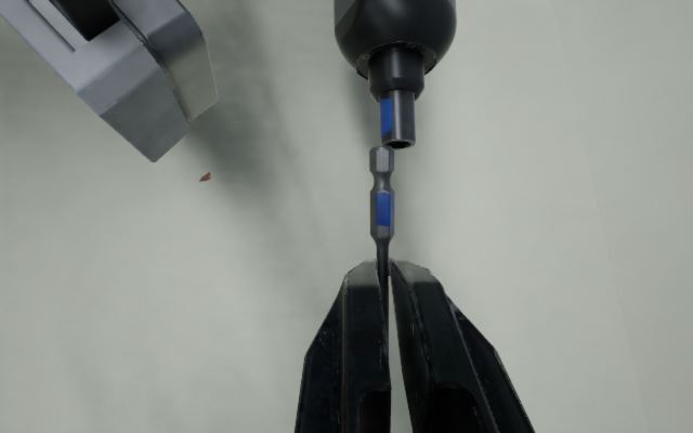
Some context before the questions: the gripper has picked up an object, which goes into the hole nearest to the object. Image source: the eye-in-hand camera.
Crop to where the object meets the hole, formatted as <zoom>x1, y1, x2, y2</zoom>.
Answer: <zoom>330, 110, 450, 230</zoom>
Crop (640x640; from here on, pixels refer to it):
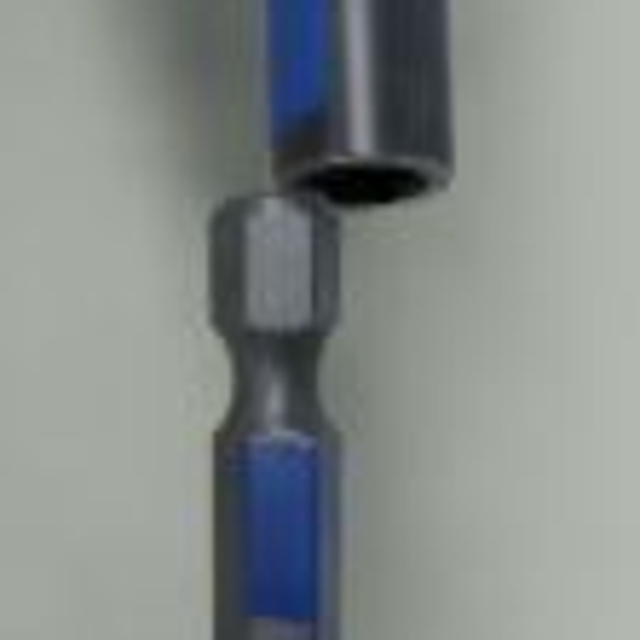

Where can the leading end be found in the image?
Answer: (274, 195)

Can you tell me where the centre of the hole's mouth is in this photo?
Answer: (362, 187)

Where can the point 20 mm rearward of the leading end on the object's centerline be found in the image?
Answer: (276, 568)

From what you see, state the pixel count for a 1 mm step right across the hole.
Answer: 18.3

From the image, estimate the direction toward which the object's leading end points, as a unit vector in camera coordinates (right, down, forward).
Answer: [-0.02, -0.99, -0.14]

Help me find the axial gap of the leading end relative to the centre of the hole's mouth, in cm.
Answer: 0.12 cm

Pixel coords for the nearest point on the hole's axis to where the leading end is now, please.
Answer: (362, 209)

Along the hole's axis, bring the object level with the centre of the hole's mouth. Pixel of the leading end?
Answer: (273, 173)

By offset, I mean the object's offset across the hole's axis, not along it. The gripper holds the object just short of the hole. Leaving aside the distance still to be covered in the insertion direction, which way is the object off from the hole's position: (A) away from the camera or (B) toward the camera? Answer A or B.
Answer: B

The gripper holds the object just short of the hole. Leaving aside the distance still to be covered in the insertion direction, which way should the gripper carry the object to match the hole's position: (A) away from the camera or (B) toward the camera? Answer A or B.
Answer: A

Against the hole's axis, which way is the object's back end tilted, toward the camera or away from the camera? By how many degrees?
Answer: Away, 13.1 degrees

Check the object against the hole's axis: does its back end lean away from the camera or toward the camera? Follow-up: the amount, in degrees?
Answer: Away, 13.1 degrees

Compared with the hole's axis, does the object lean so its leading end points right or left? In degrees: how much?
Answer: Right, 1.4 degrees

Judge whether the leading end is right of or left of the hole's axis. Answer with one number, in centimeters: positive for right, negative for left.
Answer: -0.47
